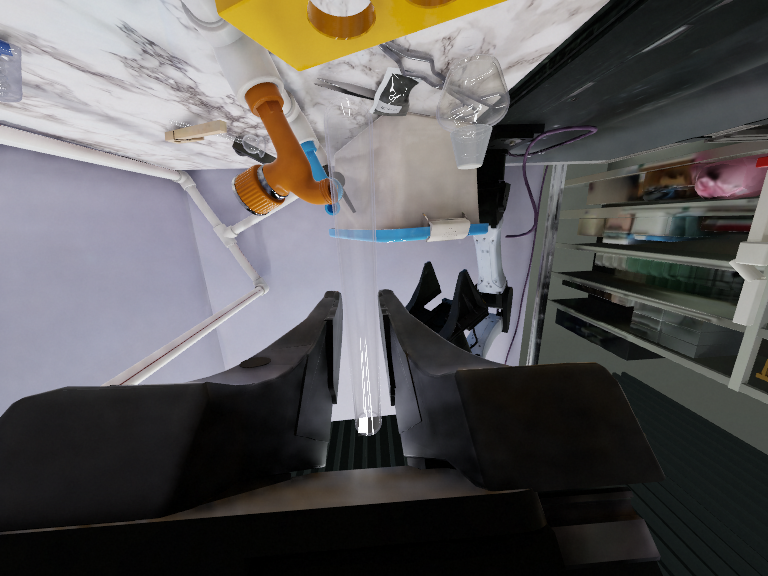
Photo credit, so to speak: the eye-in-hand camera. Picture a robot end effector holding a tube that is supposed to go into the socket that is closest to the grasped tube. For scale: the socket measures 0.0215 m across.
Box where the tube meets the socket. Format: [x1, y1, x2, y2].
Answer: [120, 0, 490, 370]
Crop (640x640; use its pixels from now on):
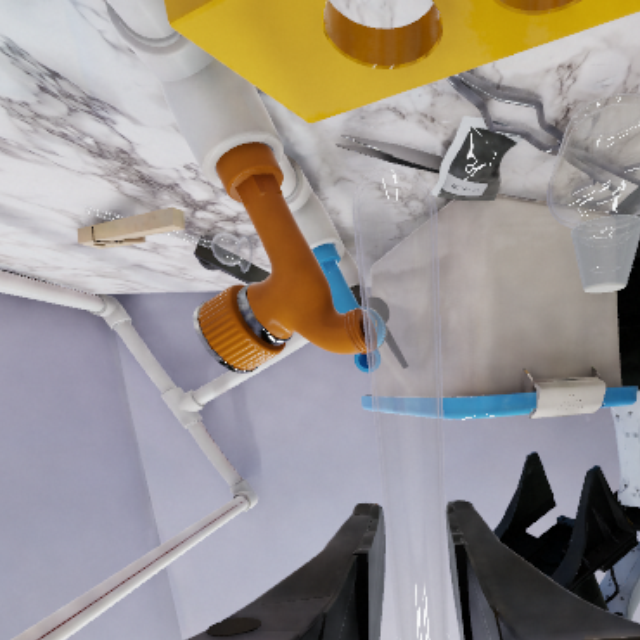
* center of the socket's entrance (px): (383, 28)
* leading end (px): (391, 164)
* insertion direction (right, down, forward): [-0.04, -0.97, -0.24]
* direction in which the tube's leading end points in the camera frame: [-0.01, -0.88, -0.48]
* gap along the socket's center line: 18 mm
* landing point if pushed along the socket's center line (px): (385, 65)
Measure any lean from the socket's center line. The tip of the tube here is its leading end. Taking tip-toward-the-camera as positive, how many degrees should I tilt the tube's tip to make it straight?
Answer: -15 degrees
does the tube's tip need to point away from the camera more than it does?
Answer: yes
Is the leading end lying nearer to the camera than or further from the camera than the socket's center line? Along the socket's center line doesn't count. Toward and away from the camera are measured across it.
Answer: further
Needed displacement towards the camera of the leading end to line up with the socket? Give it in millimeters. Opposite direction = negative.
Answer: 10
